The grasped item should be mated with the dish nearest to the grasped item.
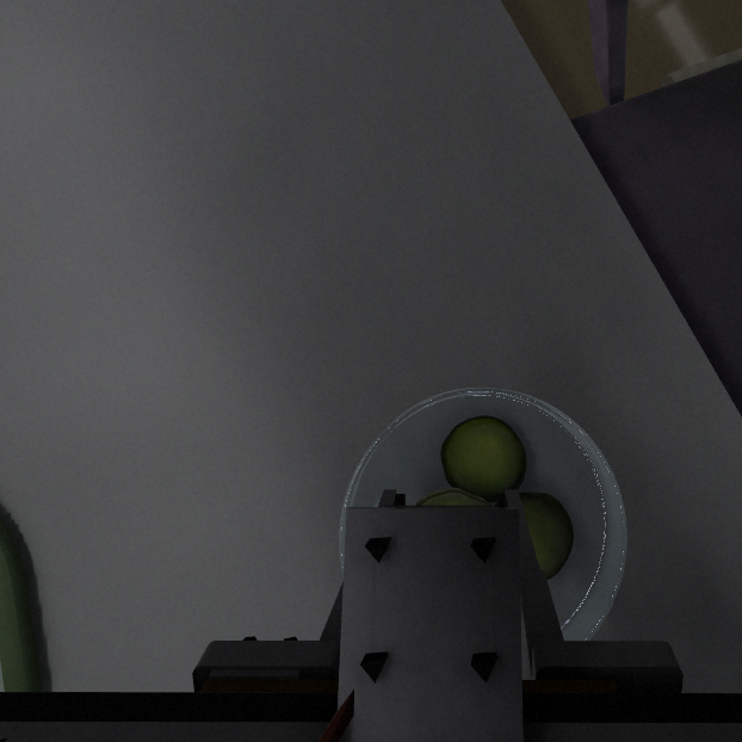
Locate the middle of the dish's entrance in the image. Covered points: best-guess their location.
(485, 534)
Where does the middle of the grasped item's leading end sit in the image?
(450, 533)
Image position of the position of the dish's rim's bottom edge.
(486, 686)
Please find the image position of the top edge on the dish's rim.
(484, 393)
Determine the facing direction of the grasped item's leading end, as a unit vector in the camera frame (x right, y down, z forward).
[0.00, 0.16, 0.99]
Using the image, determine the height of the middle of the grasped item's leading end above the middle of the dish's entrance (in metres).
0.0023 m
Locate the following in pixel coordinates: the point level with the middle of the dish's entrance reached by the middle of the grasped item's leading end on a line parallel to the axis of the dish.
(450, 532)
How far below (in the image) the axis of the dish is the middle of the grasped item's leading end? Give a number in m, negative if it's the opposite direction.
-0.0011
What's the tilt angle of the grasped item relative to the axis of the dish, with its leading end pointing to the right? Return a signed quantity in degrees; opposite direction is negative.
4
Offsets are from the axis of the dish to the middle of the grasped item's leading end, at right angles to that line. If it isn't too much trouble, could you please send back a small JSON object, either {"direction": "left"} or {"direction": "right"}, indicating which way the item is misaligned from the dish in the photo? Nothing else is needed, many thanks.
{"direction": "left"}
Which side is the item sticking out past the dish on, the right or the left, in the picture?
left
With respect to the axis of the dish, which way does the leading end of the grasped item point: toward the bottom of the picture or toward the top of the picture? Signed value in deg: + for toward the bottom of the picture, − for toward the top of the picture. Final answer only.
1
